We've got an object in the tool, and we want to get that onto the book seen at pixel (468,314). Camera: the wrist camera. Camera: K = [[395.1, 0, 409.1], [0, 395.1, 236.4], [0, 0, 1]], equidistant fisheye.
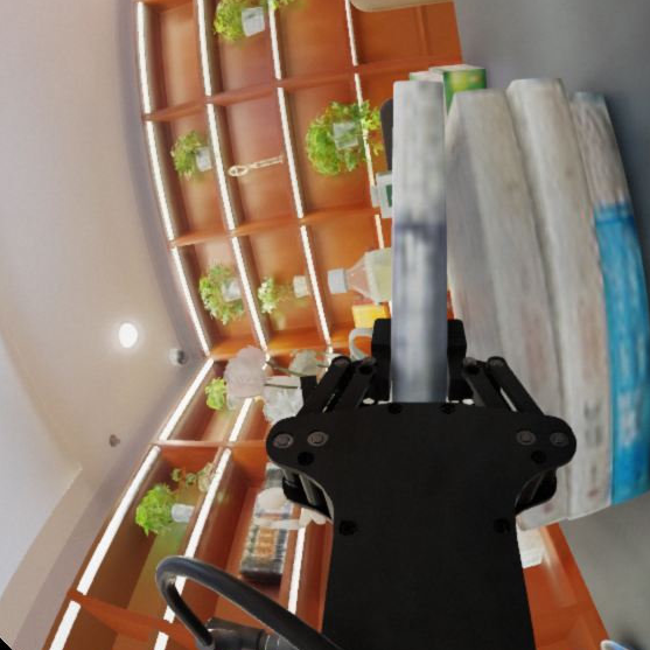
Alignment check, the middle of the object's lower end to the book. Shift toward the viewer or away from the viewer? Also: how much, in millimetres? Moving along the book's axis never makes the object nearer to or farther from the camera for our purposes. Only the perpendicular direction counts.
Unclear from this view: somewhere between 2.0 mm away and 22.0 mm away. A closer look or another angle would help.
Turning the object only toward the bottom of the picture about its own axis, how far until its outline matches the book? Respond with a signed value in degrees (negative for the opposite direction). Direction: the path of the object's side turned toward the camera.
1
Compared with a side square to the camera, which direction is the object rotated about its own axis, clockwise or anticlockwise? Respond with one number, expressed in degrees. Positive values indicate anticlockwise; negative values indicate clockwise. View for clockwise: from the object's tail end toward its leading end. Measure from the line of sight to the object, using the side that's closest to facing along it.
-7
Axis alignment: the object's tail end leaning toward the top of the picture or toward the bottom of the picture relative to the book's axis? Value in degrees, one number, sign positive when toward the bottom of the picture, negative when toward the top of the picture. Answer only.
-9
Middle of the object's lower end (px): (433, 333)
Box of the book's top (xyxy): [430, 91, 521, 532]
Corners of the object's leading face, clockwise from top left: (443, 81), (440, 584), (426, 450), (426, 183)
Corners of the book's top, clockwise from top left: (454, 91), (521, 532), (471, 432), (430, 173)
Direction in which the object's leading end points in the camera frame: [1.00, 0.00, 0.00]
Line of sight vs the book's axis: 81°
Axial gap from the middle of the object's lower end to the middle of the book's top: 25.6 mm
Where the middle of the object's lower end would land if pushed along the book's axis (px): (475, 325)
